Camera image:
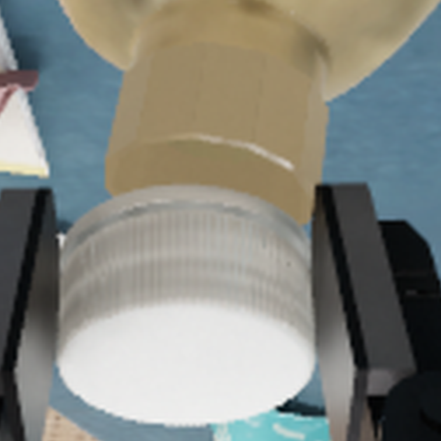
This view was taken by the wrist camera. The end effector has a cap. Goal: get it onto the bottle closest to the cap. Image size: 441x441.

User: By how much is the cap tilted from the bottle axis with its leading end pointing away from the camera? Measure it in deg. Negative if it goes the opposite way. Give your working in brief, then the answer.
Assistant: If it were straight, the cap would be seen about 66° from end-on
It's seen about 56° from end-on
Its rear end leans 66 - 56 = 10° nearer to the camera, so its leading end points further from the camera
So: 10
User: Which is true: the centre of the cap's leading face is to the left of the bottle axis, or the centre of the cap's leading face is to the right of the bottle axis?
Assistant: left
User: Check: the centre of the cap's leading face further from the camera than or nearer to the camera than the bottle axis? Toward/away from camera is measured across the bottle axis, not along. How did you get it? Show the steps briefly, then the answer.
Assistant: Leading end at (184, 261), bottle at (208, 191)
Gap along the axis ≈ 8.6 mm
Pushed straight on, it lands at (193, 211)
Its miss has a component of 22.0 px further from the camera
Scale that way ≈ 3.07 px/mm
Offset = 22.0 / 3.07 = 7.2 mm
So: further
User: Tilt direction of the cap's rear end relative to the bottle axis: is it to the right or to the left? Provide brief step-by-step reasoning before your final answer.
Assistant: Leading end at (184, 261)
10 mm back along its center line: (185, 318)
If it were straight, that would be at (174, 323)
The difference has a component of 10.2 px to the right
At about 6.88 px/mm, that's 10.2 / 6.88 = 1.5 mm
Its rear end leans asin(1.5 / 10) = 9° that way, so its leading end points to the left
So: right
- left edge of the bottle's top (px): (101, 174)
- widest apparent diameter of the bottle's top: 215 px
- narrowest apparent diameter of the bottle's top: 103 px
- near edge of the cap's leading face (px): (193, 183)
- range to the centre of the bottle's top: 15.4 cm
